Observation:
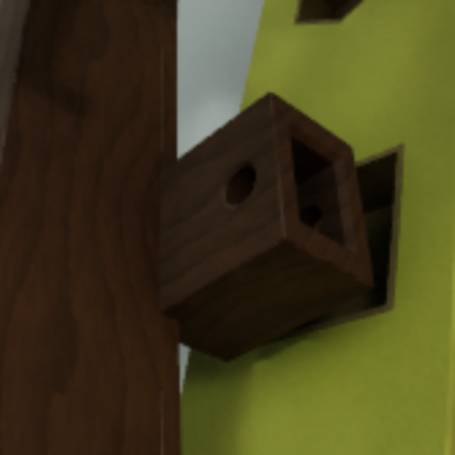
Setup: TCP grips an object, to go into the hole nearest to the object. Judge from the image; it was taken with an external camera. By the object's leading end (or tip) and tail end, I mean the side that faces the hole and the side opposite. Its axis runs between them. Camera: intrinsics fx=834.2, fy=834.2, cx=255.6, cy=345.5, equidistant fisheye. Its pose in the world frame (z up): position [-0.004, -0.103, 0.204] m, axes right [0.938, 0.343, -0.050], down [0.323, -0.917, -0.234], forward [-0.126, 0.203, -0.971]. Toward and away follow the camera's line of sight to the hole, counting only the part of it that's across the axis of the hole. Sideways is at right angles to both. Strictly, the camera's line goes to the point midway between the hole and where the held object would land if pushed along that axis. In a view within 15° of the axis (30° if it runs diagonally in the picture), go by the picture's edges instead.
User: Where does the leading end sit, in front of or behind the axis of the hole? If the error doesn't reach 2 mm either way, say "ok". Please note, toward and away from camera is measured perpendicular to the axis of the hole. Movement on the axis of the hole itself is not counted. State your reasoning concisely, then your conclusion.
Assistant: Leading end at x=290, y=255, hole at x=309, y=251
Gap along the axis ≈ 5.8 mm
Pushed straight in, it lands at x=311, y=271
Its miss has a component of 14.0 px toward the viewer
Scale that way ≈ 3.57 px/mm
Offset = 14.0 / 3.57 = 3.9 mm
Final answer: in front

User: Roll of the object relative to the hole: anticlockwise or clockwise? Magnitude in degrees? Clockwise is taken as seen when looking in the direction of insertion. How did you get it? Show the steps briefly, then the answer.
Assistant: Across its leading end, its midline runs from x=224, y=293 to x=364, y=213
Matched to the hole, that would run from x=225, y=280 to x=365, y=227
So it's rolled about 9° anticlockwise
Final answer: 9° anticlockwise

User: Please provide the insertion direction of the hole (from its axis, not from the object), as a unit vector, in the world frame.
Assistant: [0.68, -0.03, -0.74]

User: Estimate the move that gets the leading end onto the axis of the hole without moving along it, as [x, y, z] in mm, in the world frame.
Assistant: [-1.7, 4.1, -1.7]

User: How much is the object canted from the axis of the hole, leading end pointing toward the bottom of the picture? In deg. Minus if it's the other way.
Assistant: -7

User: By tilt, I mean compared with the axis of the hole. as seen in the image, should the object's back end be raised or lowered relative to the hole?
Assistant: it should be raised.
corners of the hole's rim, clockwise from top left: x=250, y=210, x=397, y=151, x=386, y=304, x=224, y=349
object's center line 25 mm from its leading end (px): x=176, y=196
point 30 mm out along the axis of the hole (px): x=188, y=158
